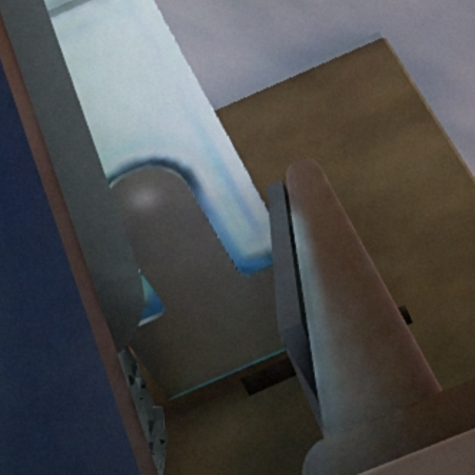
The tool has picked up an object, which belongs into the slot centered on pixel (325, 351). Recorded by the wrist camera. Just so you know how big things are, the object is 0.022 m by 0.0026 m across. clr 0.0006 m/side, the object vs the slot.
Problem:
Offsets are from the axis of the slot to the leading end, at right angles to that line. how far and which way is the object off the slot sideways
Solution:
9 mm left
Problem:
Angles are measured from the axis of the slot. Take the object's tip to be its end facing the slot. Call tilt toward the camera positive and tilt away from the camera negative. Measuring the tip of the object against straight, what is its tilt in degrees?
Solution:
-13°
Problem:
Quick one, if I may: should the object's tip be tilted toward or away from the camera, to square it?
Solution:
Toward
